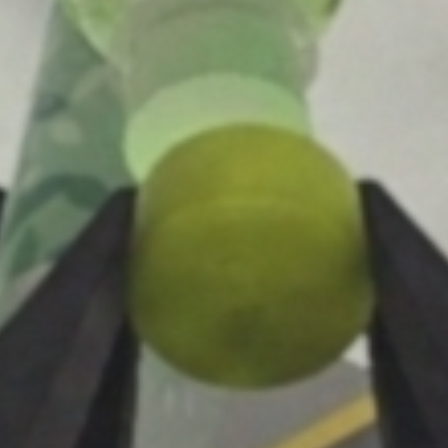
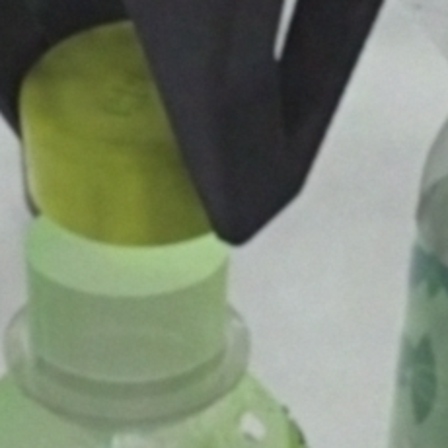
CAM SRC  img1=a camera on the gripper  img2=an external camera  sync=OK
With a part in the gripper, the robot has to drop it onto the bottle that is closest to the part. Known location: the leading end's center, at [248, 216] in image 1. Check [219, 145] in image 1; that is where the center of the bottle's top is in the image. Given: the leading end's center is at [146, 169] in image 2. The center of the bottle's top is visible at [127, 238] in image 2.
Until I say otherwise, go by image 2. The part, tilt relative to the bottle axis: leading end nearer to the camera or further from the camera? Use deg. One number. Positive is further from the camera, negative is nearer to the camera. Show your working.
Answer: If it were straight, the part would be seen about 63° from end-on
It's seen about 52° from end-on
Its back end leans 63 - 52 = 11° nearer to the camera, so its leading end points further from the camera
Answer: +11
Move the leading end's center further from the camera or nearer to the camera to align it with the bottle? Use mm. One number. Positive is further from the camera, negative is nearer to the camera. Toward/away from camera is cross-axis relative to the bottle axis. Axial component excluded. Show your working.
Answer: Image 2: leading end at [146, 169], bottle at [127, 238]
Image 1: leading end at [248, 216], bottle at [219, 145]
Let g be the gap along the axis, d the offset away from image 2's camera, and s the offset to the right in image 2
s ≈ 2.5 mm
In image 2 it looks 8.8 mm out along the axis: 0.86 g + 0.51 d - 0.01 s = 8.8
In image 1 it looks 3.0 mm across the axis (right is positive): 0.63 d - 0.78 s = 3.0
Solving: g = 5.6 mm, d = 7.9 mm
Answer: -7.9
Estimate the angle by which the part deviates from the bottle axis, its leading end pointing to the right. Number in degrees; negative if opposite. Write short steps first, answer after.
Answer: Leading end at [146, 169]
10 mm back along its center line: [143, 105]
If it were straight, that would be at [146, 97]
The difference has a component of 3.5 px to the left
At about 8.13 px/mm, that's 3.5 / 8.13 = 0.4 mm
Its back end leans asin(0.4 / 10) = 2° that way, so its leading end points to the right
Answer: +2
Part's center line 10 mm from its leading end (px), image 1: [249, 279]
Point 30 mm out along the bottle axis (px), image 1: [239, 383]
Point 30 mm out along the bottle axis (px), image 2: [125, 7]
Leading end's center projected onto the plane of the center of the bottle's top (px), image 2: [146, 208]
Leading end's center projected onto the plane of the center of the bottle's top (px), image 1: [244, 181]
